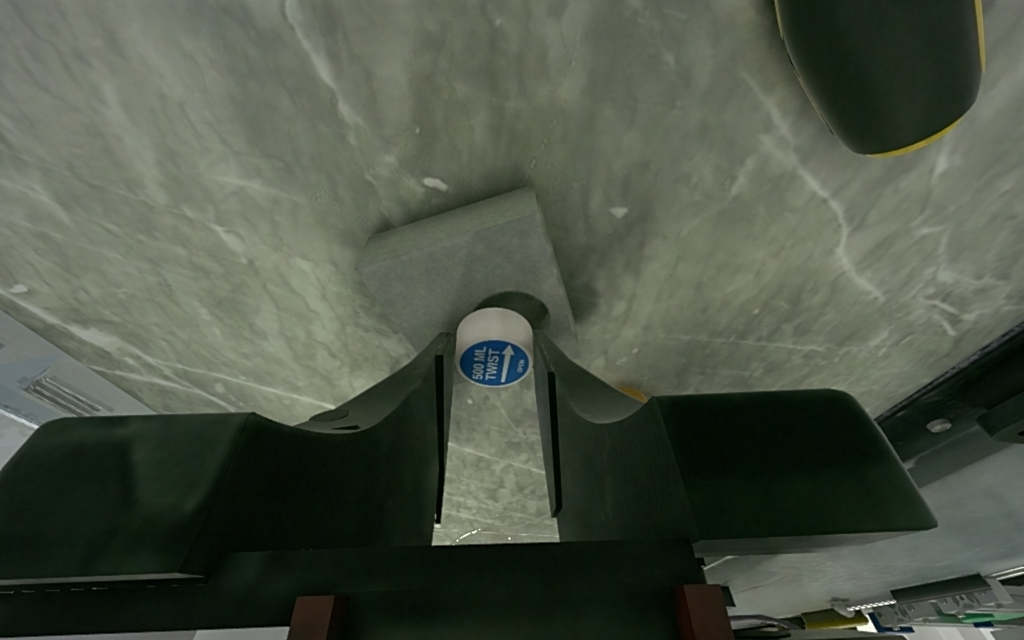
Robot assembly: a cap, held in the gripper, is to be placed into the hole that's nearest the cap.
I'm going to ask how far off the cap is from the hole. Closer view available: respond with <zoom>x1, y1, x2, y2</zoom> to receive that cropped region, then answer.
<zoom>410, 220, 620, 430</zoom>
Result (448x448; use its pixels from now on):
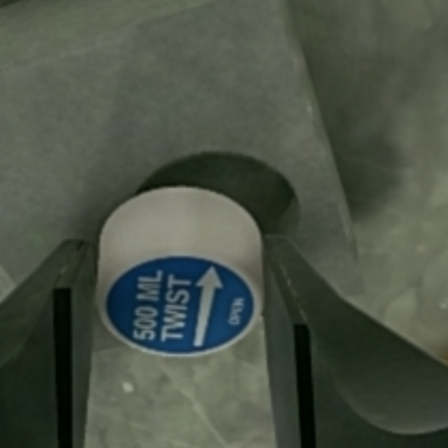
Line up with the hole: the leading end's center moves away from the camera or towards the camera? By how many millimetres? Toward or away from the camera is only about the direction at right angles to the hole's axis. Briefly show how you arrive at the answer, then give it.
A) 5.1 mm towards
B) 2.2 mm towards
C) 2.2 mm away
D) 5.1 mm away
Leading end at (181, 247), hole at (215, 217)
Gap along the axis ≈ 2.6 mm
Pushed straight in, it lands at (181, 237)
Its miss has a component of 19.8 px away from the camera
Scale that way ≈ 3.85 px/mm
Offset = 19.8 / 3.85 = 5.1 mm
=> A
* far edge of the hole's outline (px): (214, 275)
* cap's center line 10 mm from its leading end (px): (180, 287)
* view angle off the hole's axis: 43 degrees
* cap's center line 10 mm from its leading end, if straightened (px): (179, 287)
